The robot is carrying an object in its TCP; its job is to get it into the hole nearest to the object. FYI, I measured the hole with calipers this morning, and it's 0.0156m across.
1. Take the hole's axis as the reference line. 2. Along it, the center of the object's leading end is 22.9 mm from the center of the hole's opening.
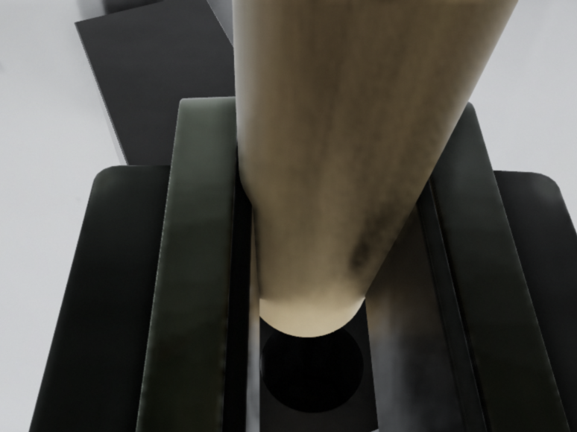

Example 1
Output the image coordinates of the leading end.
(306, 277)
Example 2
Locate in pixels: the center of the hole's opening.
(311, 363)
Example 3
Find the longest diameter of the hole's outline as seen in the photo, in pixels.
103
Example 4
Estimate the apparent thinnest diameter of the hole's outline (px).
94
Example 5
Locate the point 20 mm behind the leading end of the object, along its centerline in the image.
(320, 213)
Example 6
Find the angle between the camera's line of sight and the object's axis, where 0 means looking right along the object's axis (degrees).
17
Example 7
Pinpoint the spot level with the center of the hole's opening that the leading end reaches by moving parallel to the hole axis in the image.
(301, 357)
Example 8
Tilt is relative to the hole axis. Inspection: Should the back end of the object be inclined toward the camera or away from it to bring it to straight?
The back end should be inclined 15° away from the camera.
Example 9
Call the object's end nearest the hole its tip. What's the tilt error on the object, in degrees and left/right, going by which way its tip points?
3° left
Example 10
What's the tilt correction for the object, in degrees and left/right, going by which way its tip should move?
3° right
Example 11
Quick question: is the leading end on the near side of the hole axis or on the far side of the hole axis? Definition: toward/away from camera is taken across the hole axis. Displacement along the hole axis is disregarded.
Far side
